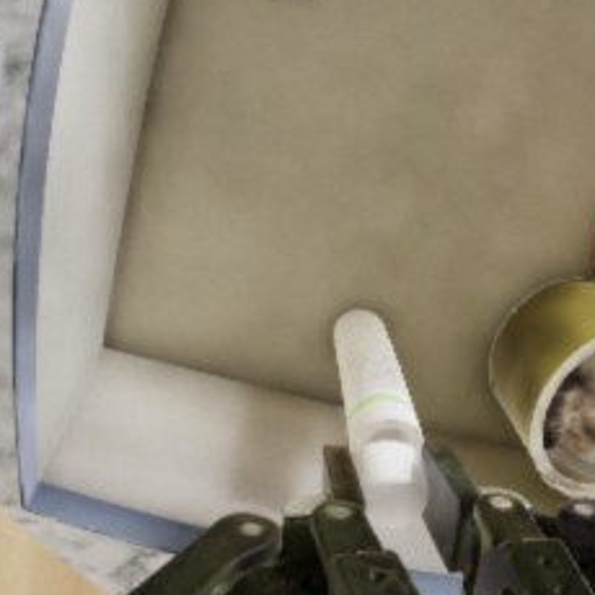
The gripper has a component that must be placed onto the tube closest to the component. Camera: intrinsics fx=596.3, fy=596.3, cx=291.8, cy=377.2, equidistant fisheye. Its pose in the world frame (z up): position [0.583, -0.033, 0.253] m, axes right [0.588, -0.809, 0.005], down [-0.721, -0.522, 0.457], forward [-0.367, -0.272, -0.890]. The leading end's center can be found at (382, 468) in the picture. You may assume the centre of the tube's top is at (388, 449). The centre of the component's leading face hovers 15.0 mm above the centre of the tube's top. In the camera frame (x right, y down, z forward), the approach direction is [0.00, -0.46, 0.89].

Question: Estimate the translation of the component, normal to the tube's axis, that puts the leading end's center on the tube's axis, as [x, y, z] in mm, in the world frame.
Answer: [-0.4, -5.5, 0.0]
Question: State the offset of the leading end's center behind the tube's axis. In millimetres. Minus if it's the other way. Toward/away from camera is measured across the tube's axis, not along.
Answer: -4.5
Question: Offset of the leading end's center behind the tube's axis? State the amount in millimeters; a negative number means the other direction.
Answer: -4.5
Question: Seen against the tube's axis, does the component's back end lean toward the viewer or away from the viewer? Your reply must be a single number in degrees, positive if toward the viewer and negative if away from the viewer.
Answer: -13
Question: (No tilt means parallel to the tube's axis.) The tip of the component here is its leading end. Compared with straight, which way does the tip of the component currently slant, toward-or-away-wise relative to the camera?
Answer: Toward the camera
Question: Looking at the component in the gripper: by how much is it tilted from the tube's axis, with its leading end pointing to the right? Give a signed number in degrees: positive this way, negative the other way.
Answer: 3
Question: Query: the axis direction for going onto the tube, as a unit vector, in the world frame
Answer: [0.00, 0.00, -1.00]
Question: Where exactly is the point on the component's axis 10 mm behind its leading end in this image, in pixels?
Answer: (386, 495)
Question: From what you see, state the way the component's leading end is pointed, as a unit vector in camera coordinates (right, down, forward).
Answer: [-0.01, -0.65, 0.76]
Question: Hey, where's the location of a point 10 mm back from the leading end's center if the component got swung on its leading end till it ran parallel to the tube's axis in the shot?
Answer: (386, 489)
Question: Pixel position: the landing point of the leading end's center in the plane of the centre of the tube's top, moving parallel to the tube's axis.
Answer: (375, 440)
